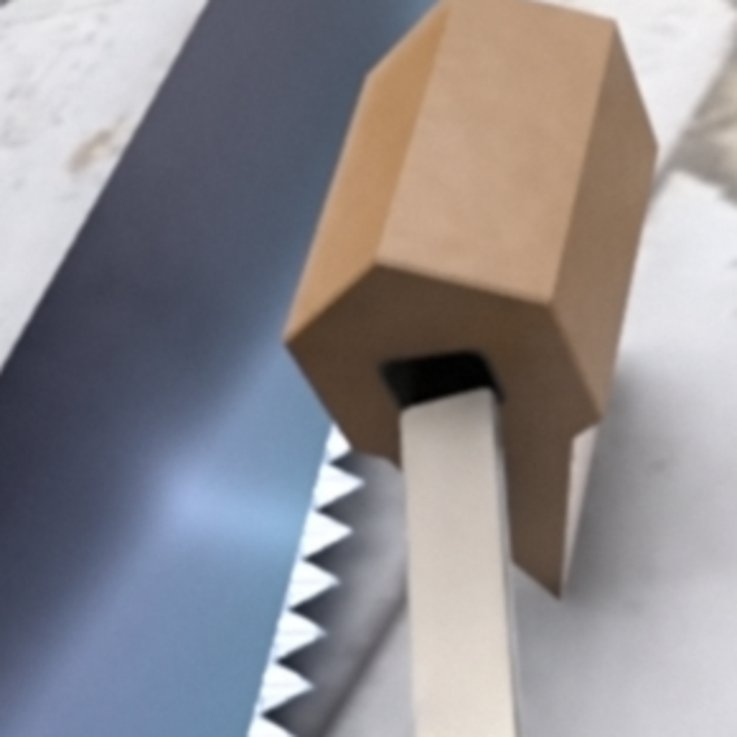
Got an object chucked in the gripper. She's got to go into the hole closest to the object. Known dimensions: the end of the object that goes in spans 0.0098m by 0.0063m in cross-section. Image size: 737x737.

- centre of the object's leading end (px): [450, 415]
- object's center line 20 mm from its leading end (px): [460, 575]
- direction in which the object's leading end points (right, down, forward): [-0.03, -0.88, 0.47]
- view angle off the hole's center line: 50°
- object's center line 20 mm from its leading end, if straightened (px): [409, 574]
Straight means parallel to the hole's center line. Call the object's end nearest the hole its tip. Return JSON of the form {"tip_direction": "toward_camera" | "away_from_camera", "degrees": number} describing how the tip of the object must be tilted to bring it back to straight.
{"tip_direction": "toward_camera", "degrees": 3}
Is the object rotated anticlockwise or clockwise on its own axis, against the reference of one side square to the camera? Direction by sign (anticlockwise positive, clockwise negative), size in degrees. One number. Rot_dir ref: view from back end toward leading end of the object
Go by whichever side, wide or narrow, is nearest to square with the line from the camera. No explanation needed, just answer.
+8
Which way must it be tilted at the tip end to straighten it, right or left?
right
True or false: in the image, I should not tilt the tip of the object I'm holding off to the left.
True
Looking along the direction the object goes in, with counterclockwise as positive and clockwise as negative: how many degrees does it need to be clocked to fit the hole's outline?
11°
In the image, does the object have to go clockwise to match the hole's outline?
No.
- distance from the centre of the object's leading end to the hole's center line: 1.7 mm
